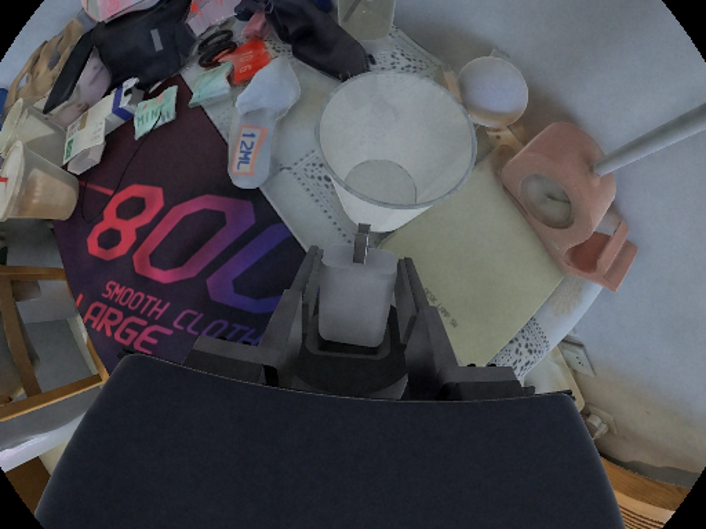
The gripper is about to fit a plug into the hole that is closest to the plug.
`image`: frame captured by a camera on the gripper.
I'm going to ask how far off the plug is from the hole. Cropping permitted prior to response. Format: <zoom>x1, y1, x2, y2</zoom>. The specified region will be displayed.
<zoom>260, 160, 490, 390</zoom>
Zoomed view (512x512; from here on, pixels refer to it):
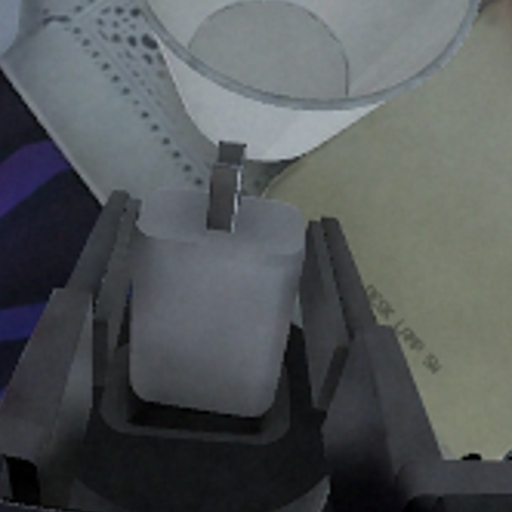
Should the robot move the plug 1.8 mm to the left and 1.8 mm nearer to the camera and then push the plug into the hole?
Not yet. Twist the plug 5.1 degrees anticlockwise, as seen from its back end. Then make that move, and push it straight in.
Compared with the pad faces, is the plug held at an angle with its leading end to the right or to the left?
right
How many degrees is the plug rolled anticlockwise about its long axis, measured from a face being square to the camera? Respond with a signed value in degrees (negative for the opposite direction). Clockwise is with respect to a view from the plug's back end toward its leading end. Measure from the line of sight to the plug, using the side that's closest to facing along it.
-3.2
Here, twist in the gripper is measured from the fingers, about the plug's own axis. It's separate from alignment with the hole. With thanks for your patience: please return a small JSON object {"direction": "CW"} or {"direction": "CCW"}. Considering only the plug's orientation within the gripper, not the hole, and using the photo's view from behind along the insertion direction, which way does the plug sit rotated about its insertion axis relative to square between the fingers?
{"direction": "CW"}
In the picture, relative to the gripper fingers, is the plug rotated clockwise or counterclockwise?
It's rotated clockwise.
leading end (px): (204, 379)
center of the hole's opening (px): (197, 389)
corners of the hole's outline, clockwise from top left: (127, 345), (273, 357), (277, 436), (111, 423)
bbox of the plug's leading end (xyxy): [133, 344, 272, 418]
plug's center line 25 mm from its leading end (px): (212, 312)
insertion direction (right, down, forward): [-0.06, 0.84, 0.53]
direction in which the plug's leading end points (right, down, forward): [-0.08, 0.85, 0.52]
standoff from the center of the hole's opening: 2.2 mm
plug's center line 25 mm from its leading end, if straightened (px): (210, 312)
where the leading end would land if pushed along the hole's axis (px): (204, 385)
